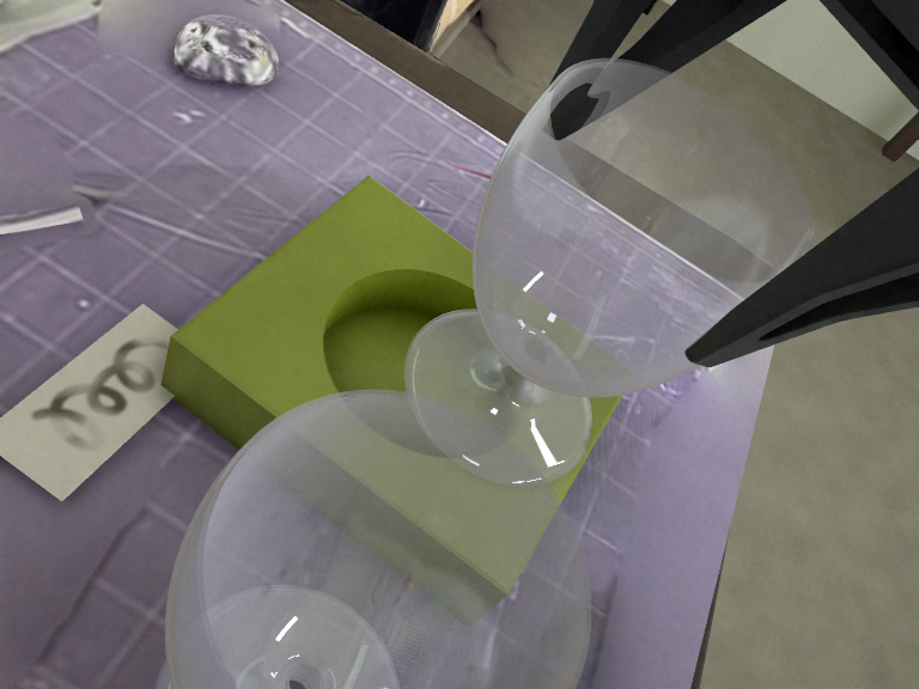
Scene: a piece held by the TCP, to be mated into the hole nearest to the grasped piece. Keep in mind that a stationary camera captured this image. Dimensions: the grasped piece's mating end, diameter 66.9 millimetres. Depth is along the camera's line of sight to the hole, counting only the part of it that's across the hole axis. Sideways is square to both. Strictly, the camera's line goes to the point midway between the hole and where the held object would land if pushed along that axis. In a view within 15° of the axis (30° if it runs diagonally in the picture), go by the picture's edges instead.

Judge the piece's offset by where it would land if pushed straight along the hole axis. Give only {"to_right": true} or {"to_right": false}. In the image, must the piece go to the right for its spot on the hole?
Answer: {"to_right": false}
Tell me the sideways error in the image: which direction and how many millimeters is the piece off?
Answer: Right, 25 mm
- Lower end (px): [500, 393]
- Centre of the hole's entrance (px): [432, 357]
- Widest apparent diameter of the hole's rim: 224 px
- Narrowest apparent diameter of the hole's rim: 172 px
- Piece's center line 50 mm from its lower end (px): [572, 302]
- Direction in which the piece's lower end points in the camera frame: [-0.37, 0.56, 0.74]
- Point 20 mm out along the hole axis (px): [455, 321]
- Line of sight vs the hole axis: 40°
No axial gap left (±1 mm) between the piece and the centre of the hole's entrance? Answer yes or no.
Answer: Yes
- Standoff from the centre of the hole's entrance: 0 mm
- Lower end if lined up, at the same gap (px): [433, 356]
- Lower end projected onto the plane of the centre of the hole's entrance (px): [499, 394]
